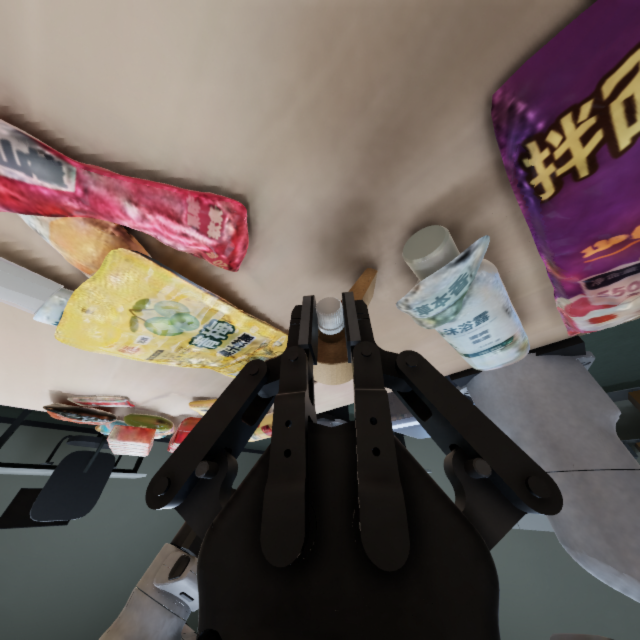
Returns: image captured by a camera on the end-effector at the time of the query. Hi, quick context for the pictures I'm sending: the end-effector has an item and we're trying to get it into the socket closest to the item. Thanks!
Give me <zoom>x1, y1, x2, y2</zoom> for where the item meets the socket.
<zoom>280, 280, 380, 380</zoom>
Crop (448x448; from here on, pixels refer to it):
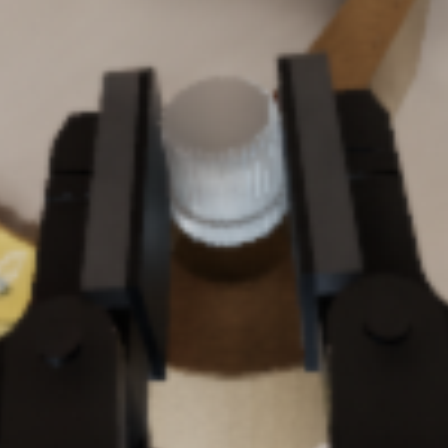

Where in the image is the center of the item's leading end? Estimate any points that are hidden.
(230, 199)

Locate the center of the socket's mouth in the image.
(230, 227)

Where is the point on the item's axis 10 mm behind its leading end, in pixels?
(224, 153)

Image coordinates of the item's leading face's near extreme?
(231, 248)

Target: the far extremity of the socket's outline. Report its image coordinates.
(229, 175)

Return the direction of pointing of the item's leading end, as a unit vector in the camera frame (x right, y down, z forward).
[0.12, 0.66, 0.74]

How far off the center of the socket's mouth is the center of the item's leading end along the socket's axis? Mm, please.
15.3 mm

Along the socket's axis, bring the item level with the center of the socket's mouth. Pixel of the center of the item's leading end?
(232, 258)

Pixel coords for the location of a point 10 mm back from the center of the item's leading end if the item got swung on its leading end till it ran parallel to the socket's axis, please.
(229, 154)

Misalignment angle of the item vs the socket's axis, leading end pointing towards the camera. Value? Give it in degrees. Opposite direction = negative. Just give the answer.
+2

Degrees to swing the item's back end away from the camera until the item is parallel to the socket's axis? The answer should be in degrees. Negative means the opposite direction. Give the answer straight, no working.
-2

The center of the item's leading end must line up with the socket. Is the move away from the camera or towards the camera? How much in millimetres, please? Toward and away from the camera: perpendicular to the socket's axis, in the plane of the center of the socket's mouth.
6.3 mm away

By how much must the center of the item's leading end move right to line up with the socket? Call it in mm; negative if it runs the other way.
-0.1

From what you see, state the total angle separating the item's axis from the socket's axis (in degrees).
4
